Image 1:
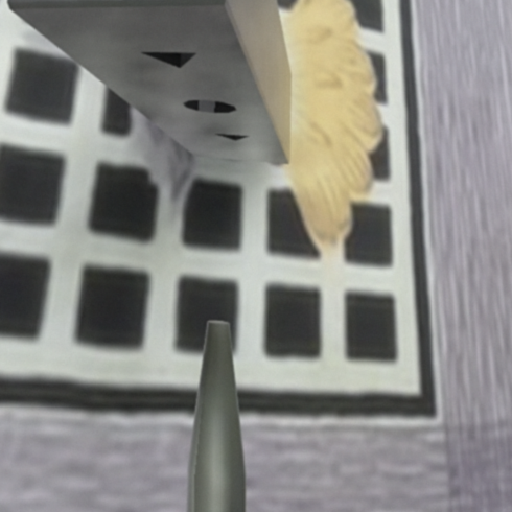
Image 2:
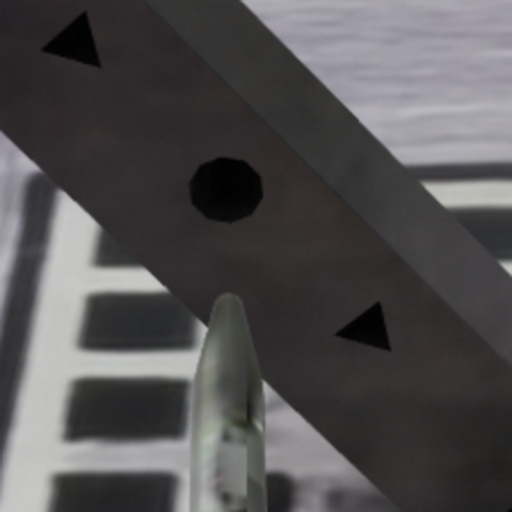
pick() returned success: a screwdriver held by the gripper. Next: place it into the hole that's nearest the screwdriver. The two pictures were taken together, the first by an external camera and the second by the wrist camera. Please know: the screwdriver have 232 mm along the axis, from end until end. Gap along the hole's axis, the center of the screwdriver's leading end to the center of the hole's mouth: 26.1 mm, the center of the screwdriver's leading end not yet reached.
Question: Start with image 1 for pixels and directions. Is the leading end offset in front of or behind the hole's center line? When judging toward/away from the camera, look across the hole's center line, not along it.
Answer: In front
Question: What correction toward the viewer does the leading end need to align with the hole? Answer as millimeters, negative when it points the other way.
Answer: -1.3
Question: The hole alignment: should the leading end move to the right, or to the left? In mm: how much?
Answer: 2.8 mm left
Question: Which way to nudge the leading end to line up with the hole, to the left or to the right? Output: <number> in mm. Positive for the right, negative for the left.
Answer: -2.8
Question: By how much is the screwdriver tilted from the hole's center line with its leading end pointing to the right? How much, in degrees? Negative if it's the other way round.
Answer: -2
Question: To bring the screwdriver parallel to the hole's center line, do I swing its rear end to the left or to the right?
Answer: Left
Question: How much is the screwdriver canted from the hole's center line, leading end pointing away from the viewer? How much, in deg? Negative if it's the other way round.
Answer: -1
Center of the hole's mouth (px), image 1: [209, 106]
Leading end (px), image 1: [218, 321]
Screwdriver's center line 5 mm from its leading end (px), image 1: [217, 370]
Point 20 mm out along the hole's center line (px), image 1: [198, 262]
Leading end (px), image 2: [228, 304]
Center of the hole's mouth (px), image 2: [226, 190]
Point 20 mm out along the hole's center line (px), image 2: [213, 294]
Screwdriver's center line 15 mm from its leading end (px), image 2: [225, 393]
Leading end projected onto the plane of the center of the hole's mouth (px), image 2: [243, 167]
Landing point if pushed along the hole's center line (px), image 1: [230, 106]
